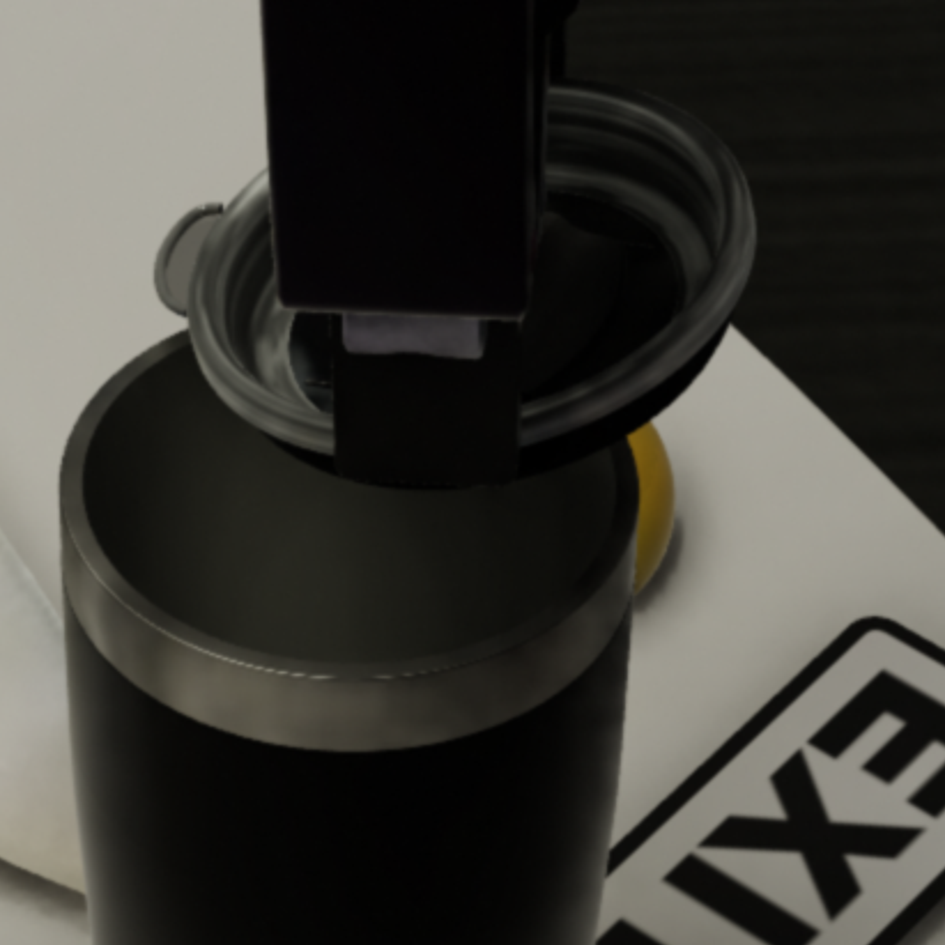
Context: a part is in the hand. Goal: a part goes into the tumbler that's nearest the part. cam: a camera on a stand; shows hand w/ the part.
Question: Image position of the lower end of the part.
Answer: (483, 323)
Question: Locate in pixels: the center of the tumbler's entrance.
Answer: (348, 480)
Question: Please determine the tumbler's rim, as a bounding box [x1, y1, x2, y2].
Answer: [83, 311, 615, 662]
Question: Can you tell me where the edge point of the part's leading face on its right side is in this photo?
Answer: (740, 284)
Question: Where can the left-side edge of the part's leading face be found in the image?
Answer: (232, 361)
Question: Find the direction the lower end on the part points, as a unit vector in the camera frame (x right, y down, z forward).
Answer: [0.25, 0.75, 0.62]
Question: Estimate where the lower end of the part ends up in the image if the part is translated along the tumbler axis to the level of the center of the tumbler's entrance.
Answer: (482, 367)
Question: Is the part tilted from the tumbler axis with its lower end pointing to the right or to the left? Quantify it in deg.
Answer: right, 13 degrees
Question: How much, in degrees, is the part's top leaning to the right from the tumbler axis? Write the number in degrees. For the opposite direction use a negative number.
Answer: -13
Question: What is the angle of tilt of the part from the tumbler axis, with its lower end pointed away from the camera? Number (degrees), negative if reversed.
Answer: -1
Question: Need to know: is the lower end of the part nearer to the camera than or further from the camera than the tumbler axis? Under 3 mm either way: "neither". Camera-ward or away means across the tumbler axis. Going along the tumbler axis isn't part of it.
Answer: further
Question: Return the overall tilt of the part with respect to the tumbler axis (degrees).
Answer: 13 degrees
